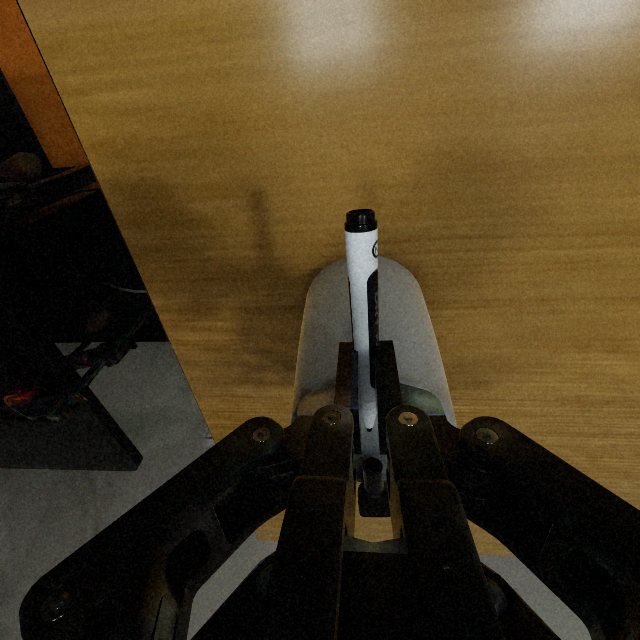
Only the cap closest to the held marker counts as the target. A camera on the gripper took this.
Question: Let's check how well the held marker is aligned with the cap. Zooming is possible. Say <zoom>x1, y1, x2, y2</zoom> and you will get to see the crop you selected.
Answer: <zoom>310, 370, 430, 490</zoom>
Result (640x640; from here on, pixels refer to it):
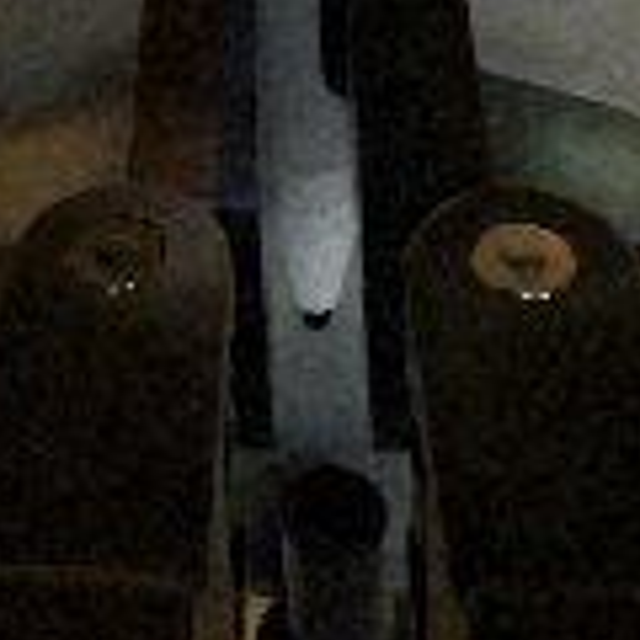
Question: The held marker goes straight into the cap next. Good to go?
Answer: Not yet. Tilt the held marker's rear end 8° towards the camera, pivoting on its leading end. Then guide it straight in.
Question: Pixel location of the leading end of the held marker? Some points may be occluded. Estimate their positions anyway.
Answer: x=317, y=331
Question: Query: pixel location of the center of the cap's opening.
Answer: x=333, y=512
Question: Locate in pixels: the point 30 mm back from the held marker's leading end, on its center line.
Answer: x=304, y=45
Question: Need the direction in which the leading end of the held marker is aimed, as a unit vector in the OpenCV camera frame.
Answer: [0.10, 0.88, 0.47]
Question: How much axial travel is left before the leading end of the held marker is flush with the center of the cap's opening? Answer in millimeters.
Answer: 27 mm
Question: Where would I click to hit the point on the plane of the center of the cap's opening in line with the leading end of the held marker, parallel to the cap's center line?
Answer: x=329, y=511
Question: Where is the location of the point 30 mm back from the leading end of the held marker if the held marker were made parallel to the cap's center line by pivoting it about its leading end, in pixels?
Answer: x=299, y=83
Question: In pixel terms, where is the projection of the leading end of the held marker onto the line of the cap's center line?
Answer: x=321, y=332
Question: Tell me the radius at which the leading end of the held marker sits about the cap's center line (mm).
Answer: 0 mm
